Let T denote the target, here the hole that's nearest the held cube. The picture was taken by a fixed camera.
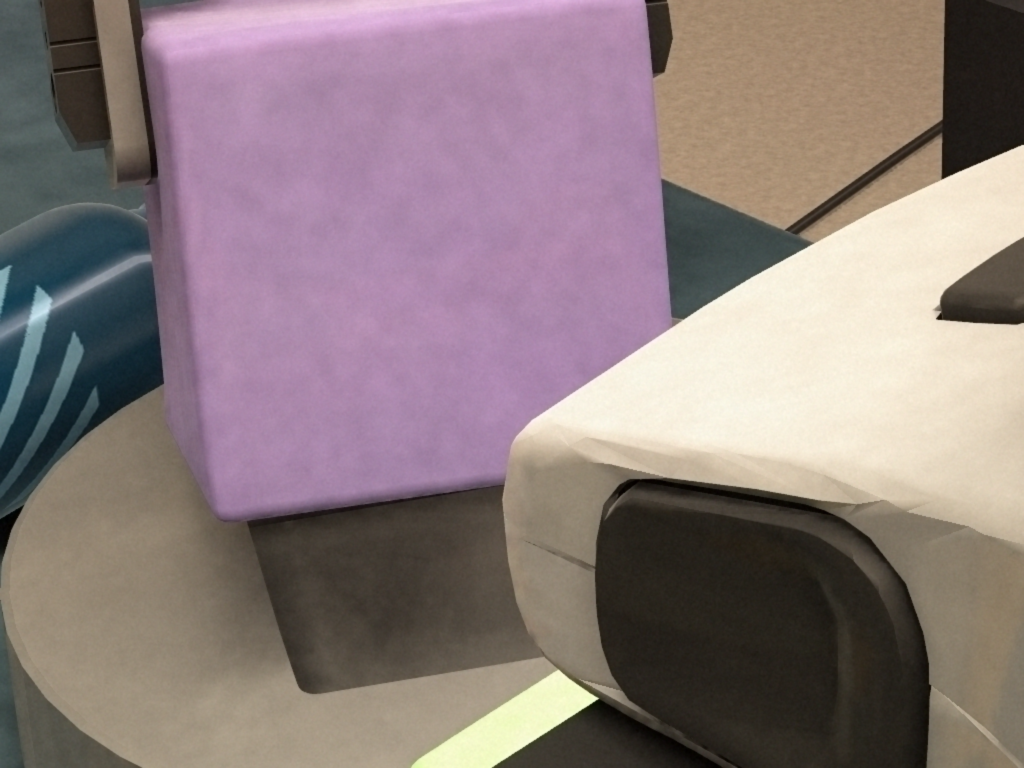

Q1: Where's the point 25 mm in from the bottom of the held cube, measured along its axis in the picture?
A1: (395, 289)
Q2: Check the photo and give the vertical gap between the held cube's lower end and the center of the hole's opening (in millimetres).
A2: 17.8
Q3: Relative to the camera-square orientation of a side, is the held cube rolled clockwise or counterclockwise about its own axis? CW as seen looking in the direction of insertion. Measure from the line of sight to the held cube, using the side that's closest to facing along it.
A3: counterclockwise
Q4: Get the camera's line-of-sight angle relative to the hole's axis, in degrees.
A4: 58
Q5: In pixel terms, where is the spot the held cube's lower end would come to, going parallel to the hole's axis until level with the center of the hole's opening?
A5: (418, 543)
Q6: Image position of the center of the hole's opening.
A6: (484, 533)
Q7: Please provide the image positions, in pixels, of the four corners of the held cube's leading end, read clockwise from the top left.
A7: (167, 432), (580, 376), (682, 463), (217, 528)
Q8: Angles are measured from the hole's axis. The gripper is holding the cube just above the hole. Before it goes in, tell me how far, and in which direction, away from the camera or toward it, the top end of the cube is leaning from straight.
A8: 18 degrees, away from the camera
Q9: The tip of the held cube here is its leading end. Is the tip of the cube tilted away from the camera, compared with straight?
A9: No
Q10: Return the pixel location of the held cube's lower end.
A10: (412, 446)
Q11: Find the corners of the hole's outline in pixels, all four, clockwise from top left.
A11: (224, 455), (645, 389), (769, 618), (301, 698)
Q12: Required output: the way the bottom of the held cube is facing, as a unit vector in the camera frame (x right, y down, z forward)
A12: [0.09, 0.97, 0.21]
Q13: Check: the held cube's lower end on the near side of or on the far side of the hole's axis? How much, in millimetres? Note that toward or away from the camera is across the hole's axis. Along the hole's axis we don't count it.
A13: 1.7 mm to the near side
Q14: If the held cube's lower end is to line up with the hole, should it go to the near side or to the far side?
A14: far side
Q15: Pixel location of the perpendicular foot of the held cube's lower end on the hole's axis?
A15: (479, 437)
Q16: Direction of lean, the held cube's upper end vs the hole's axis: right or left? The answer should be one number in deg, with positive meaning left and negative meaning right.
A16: 2
